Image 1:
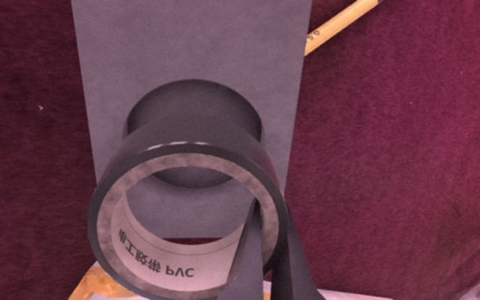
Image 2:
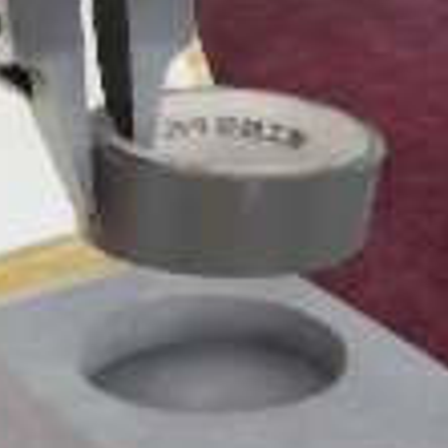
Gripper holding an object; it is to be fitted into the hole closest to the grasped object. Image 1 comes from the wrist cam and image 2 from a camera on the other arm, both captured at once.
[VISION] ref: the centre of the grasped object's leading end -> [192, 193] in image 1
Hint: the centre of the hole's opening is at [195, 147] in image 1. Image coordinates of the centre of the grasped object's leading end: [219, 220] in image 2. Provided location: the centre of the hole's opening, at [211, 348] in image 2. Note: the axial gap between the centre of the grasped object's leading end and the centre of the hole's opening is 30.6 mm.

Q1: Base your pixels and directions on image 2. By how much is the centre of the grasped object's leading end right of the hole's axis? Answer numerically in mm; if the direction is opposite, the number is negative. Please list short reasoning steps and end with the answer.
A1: Leading end at [219, 220], hole at [211, 348]
Gap along the axis ≈ 30.6 mm
Pushed straight in, it lands at [210, 346]
Its miss has a component of 0.4 px left
Scale that way ≈ 4.76 px/mm
Offset = 0.4 / 4.76 = 0.1 mm
Answer: -0.1
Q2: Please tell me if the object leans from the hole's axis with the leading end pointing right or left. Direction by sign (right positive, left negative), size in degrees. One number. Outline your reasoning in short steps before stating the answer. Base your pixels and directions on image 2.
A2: Leading end at [219, 220]
20 mm back along its center line: [231, 133]
If it were straight, that would be at [227, 131]
The difference has a component of 4.2 px right
At about 5.38 px/mm, that's 4.2 / 5.38 = 0.8 mm
Its tail end leans asin(0.8 / 20) = 2° that way, so its leading end points left
Answer: -2
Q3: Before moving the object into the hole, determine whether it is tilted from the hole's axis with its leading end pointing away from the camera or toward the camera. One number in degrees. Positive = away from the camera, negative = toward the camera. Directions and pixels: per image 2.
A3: 2
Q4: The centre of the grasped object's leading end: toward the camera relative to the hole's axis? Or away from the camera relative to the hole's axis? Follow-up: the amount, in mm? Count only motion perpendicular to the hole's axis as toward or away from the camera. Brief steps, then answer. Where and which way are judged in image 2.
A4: Image 2: leading end at [219, 220], hole at [211, 348]
Image 1: leading end at [192, 193], hole at [195, 147]
Let g be the gap along the axis, d the offset away from image 2's camera, and s the offset to the right in image 2
s ≈ -0.1 mm
In image 2 it looks 27.5 mm out along the axis: 0.89 g + 0.46 d = 27.5
In image 1 it looks -0.3 mm across the axis (right is positive): -0.54 d - 0.84 s = -0.3
Solving: g = 30.5 mm, d = 0.7 mm
Answer: 0.7 mm away
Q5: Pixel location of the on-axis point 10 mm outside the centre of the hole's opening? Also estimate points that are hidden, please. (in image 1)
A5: [194, 160]
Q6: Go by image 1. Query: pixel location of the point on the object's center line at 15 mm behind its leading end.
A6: [190, 220]
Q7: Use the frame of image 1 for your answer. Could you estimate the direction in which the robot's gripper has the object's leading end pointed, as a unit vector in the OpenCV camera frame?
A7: [-0.08, -0.43, 0.90]
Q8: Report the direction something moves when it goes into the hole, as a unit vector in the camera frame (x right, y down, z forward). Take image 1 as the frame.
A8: [-0.08, -0.48, 0.87]
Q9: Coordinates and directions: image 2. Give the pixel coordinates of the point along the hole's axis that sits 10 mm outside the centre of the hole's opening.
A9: [213, 308]
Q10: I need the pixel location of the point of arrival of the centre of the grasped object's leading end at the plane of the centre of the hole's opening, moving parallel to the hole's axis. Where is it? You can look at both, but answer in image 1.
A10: [194, 149]
